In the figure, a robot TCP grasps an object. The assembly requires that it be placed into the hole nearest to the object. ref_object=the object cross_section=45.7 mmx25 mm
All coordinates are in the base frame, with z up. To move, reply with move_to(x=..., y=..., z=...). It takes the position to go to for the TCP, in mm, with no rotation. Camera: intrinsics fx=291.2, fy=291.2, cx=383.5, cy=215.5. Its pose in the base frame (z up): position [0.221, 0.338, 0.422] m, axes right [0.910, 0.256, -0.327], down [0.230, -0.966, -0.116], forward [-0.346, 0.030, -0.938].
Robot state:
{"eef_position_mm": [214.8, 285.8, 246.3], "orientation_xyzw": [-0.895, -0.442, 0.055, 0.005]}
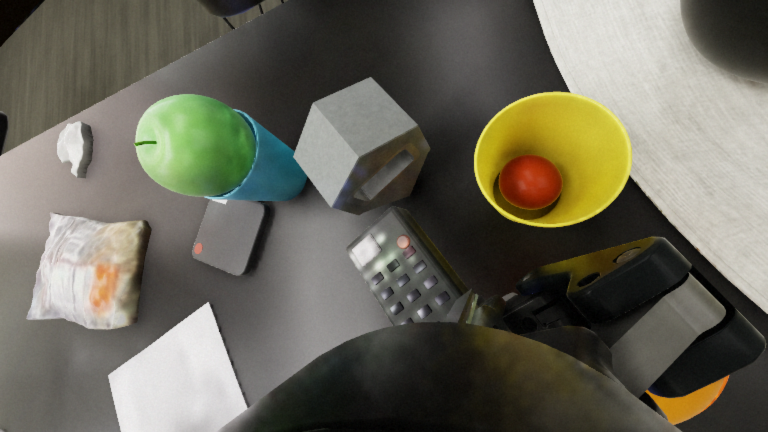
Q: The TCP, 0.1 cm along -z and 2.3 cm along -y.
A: move_to(x=214.8, y=262.8, z=245.3)
